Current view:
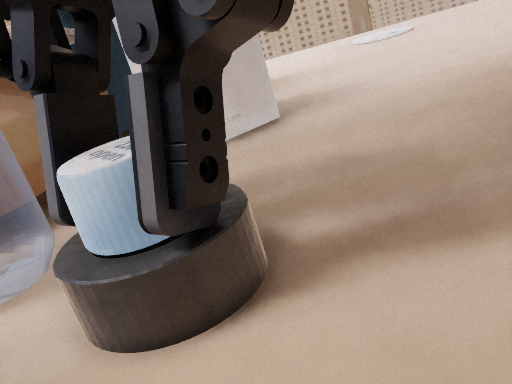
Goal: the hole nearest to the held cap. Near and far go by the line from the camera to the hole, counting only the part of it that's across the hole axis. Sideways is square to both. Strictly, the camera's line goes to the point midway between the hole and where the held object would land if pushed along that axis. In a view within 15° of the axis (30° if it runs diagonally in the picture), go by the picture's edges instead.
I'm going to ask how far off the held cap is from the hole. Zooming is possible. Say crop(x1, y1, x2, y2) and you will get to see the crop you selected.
crop(30, 70, 260, 300)
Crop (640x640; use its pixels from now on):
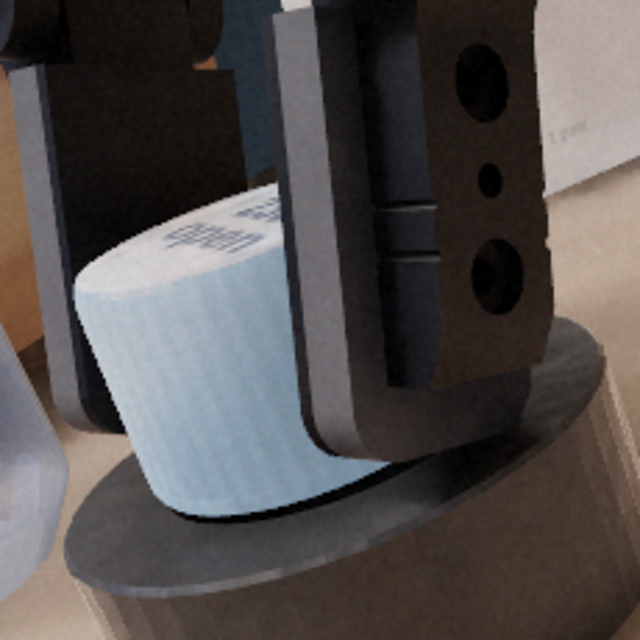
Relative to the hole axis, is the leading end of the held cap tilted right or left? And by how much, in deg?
0 degrees
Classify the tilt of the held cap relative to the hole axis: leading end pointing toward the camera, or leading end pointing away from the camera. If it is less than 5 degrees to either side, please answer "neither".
neither
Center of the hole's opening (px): (338, 427)
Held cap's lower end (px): (320, 427)
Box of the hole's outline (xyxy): [165, 348, 507, 524]
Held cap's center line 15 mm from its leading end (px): (266, 293)
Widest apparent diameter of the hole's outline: 365 px
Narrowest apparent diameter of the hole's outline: 121 px
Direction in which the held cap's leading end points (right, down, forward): [0.27, 0.89, 0.36]
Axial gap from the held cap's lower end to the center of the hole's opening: 1.3 mm
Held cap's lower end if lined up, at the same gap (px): (334, 416)
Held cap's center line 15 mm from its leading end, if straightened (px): (265, 292)
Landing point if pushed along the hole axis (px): (324, 438)
